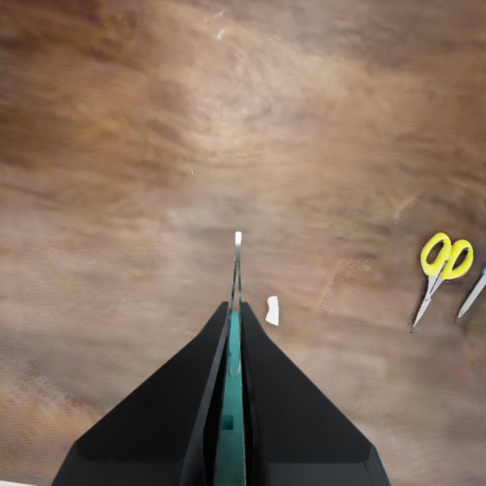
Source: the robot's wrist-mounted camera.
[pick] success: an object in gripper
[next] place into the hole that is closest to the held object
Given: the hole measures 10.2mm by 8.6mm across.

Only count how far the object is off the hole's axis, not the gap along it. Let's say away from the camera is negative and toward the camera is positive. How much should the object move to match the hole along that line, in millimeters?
+1.8 mm
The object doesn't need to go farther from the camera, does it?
No, it doesn't.
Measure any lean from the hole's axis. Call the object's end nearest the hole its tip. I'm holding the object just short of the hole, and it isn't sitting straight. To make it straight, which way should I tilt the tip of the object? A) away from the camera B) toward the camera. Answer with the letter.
B
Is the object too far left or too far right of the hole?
right
